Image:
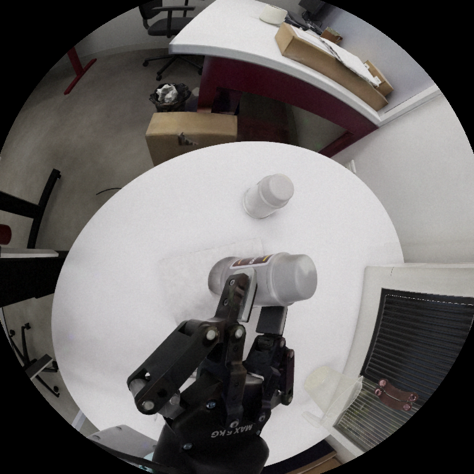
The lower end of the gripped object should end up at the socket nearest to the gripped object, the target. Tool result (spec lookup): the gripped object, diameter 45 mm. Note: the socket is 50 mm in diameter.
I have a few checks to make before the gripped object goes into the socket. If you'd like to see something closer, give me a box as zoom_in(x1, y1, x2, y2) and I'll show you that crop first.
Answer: zoom_in(150, 190, 340, 380)
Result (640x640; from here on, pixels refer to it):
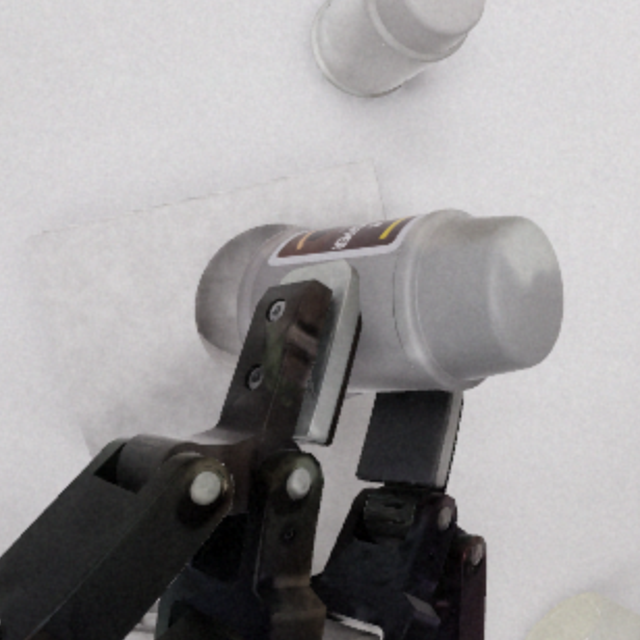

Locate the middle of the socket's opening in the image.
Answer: (279, 308)

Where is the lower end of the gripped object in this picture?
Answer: (304, 312)

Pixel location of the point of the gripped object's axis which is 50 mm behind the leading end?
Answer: (460, 304)

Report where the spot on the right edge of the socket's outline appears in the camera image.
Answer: (359, 303)

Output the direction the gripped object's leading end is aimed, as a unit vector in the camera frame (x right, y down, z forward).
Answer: [-0.63, 0.22, 0.74]

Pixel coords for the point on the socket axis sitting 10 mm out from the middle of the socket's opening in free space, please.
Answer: (287, 314)

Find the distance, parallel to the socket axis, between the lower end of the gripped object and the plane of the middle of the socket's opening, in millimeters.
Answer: 18 mm

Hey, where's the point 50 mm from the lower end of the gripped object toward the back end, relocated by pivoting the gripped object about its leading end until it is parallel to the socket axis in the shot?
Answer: (378, 358)

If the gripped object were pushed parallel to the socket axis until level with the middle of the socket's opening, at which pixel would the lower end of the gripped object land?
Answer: (287, 301)

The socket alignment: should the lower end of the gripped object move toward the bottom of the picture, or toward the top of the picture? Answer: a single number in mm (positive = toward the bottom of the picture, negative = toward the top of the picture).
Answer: 2

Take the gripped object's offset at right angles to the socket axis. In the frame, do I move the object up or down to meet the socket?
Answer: down

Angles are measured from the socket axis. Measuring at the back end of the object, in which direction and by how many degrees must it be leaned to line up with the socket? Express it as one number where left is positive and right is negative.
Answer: +24°

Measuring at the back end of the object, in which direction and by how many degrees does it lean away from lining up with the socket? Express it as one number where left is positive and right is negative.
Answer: -24°

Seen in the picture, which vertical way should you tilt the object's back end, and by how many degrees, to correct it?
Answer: Down, 9°
